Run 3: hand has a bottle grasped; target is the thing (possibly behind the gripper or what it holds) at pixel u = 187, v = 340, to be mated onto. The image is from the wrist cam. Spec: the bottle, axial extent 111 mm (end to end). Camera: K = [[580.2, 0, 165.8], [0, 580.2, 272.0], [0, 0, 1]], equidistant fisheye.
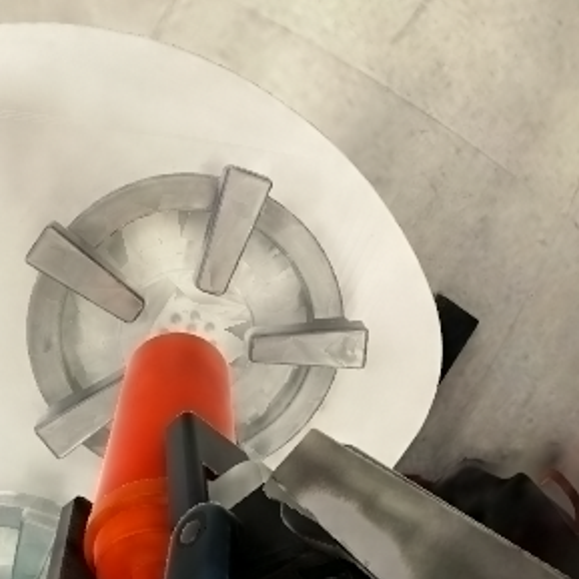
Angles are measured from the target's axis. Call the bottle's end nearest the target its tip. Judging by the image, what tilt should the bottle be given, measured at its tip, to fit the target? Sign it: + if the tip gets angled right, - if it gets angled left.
-3°
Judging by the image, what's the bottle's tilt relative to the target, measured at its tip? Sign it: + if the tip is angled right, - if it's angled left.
3°
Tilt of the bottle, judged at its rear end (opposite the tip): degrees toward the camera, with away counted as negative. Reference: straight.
-6°
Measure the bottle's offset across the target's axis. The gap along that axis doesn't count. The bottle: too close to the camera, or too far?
Too far
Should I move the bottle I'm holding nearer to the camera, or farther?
I should move it nearer.
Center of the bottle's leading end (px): (177, 378)
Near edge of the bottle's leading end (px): (172, 330)
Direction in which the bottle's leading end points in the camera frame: [0.03, -0.29, 0.96]
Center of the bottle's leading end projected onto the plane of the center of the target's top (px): (175, 346)
